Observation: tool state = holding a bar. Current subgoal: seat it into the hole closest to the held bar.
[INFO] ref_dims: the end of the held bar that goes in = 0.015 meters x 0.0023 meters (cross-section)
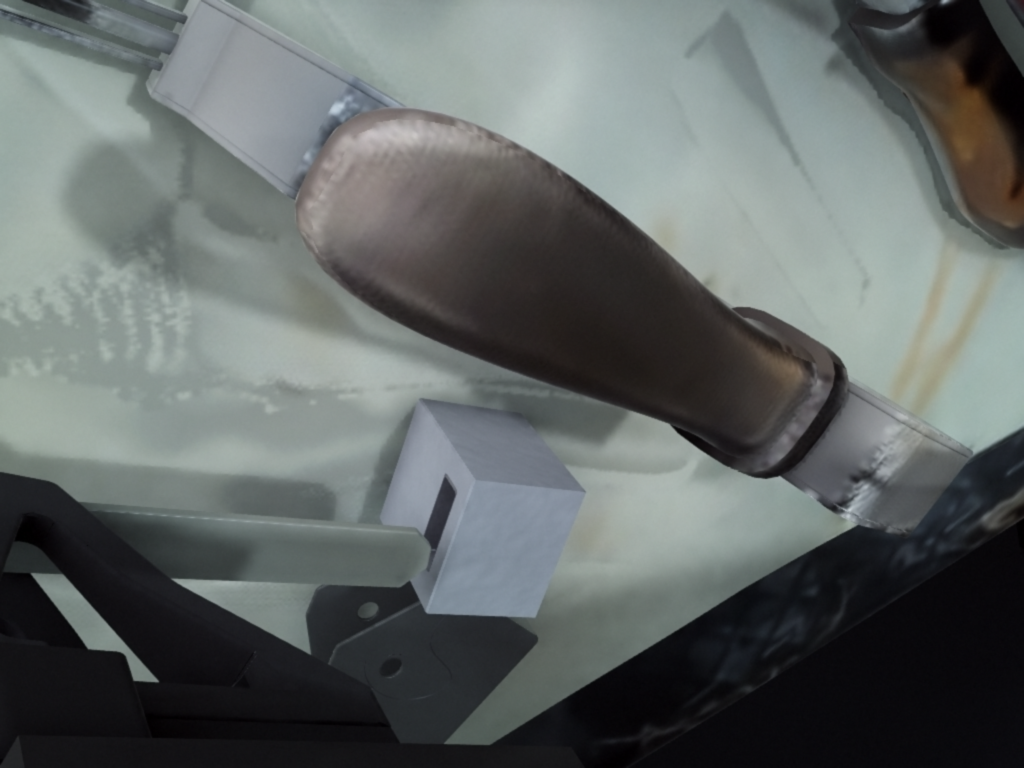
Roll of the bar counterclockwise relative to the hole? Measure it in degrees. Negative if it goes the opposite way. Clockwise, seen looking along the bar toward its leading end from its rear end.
-4
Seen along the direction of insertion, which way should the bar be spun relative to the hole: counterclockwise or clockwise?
It should be spun counterclockwise.
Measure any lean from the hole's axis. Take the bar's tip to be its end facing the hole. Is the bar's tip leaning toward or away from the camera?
It's leaning away from the camera.
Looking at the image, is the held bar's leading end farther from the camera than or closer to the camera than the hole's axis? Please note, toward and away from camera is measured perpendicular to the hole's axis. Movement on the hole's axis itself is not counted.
Closer
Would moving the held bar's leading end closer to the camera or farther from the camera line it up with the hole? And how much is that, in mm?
10 mm farther
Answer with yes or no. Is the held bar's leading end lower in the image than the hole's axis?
Yes
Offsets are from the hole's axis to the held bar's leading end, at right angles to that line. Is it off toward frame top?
No
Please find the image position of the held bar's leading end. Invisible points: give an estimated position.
(428, 557)
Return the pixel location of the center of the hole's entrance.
(437, 522)
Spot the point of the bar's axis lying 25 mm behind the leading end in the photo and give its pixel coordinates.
(319, 551)
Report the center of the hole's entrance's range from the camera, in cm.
23.4 cm
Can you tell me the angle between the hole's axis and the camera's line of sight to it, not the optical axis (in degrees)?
65
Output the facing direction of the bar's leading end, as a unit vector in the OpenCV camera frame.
[0.85, 0.14, 0.50]
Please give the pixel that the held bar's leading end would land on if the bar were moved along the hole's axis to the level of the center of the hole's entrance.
(452, 559)
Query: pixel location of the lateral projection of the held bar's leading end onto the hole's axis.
(414, 520)
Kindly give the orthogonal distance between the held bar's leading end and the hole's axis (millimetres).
12
